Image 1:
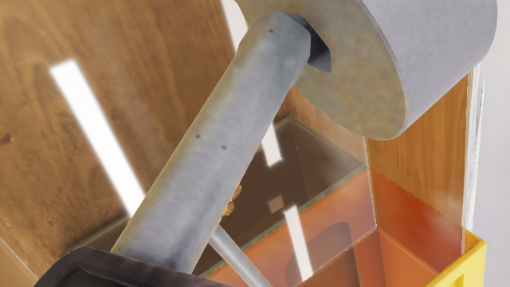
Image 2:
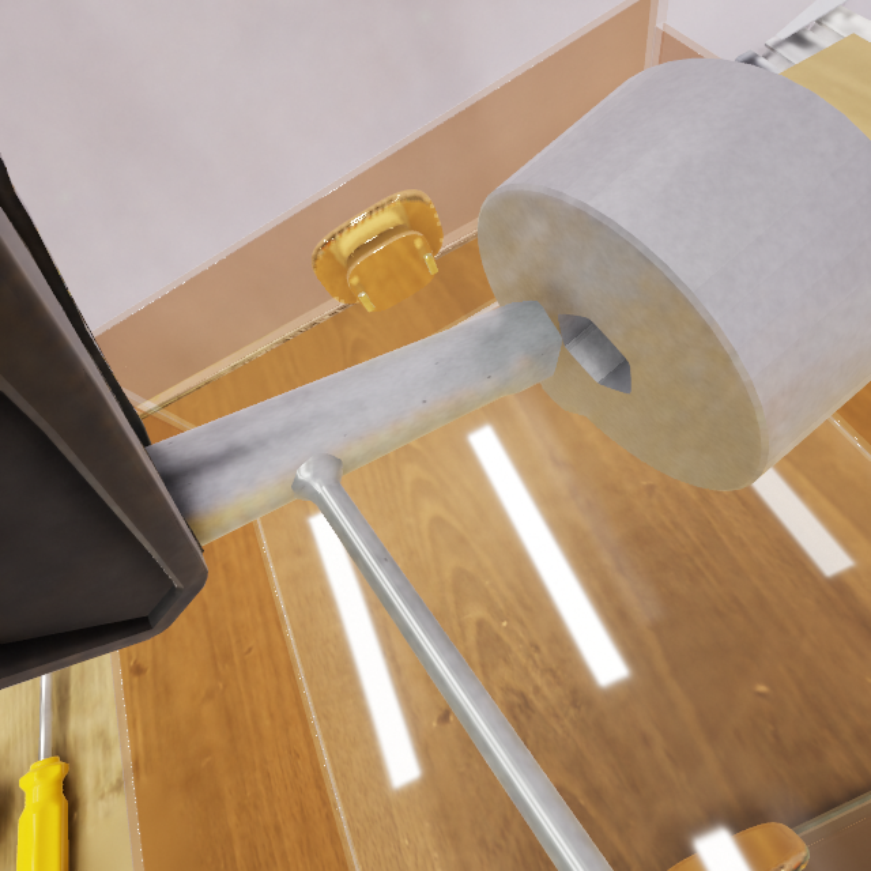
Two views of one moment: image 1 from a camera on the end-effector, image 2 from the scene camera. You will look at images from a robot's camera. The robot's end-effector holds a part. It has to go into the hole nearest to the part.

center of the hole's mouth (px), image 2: [593, 353]
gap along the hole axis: 7.7 mm
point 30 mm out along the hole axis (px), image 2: [478, 452]
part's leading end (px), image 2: [530, 339]
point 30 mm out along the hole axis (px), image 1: [223, 110]
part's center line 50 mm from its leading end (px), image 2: [295, 443]
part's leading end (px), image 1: [282, 37]
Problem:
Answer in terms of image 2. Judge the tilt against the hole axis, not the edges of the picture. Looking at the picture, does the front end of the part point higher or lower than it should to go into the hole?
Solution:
lower
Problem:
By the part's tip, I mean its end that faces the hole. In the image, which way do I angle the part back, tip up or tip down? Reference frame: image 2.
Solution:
Tip up
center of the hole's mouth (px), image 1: [306, 42]
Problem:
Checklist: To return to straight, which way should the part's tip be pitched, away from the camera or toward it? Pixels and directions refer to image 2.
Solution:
The tip should be pitched 26° toward the camera.
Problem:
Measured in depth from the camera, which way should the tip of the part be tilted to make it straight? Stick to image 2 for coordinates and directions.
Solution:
Toward the camera
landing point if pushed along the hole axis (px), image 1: [305, 19]
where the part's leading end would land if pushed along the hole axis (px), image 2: [560, 314]
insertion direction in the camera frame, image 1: [0.75, -0.64, 0.16]
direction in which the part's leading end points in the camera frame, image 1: [0.42, -0.77, 0.48]
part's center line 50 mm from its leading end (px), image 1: [186, 202]
